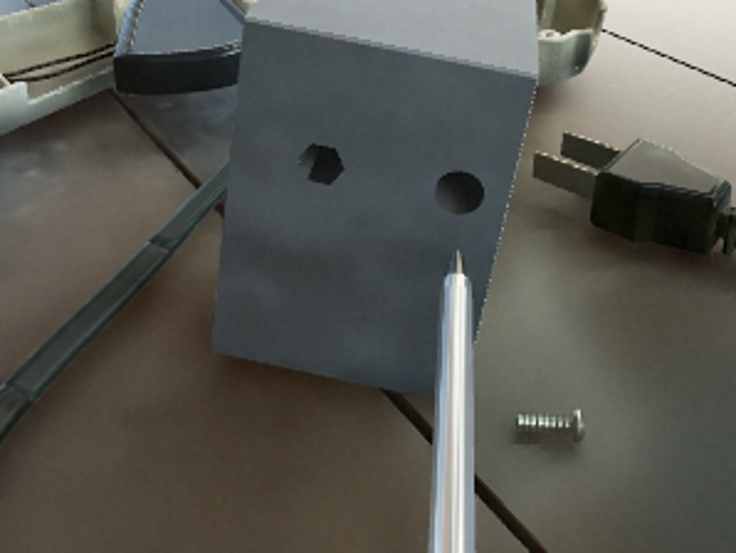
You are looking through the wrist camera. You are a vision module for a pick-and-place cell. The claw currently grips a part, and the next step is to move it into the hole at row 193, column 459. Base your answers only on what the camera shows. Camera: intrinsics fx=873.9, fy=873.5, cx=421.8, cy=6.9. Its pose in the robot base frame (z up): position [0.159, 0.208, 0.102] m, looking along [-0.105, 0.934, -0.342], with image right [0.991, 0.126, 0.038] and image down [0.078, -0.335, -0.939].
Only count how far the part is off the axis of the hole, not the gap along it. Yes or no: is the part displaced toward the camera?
No
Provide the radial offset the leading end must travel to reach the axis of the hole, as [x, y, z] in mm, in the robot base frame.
[-0.2, 0.0, 8.0]
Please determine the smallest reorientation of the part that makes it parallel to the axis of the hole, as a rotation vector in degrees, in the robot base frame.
[-1, 0, -4]
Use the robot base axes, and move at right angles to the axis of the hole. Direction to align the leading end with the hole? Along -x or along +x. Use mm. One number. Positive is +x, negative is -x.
-0.2
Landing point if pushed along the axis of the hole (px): (457, 241)
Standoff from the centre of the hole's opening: 2.5 mm
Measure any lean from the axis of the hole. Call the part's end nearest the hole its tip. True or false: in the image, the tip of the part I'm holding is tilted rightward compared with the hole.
False
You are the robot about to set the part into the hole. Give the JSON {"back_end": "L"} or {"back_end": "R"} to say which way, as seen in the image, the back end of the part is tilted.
{"back_end": "R"}
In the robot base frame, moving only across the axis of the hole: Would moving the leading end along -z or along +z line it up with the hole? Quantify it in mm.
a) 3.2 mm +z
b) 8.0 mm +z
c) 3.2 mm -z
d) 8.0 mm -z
b
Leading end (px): (456, 252)
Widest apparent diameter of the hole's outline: 50 px
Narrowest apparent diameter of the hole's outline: 43 px
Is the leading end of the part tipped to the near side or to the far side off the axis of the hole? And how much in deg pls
Near side, 1 deg
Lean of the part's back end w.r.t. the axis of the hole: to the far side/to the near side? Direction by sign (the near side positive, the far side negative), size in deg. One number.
-1
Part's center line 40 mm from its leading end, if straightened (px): (426, 499)
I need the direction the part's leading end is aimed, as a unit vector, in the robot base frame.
[-0.08, 1.00, 0.02]
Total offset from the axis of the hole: 8.0 mm
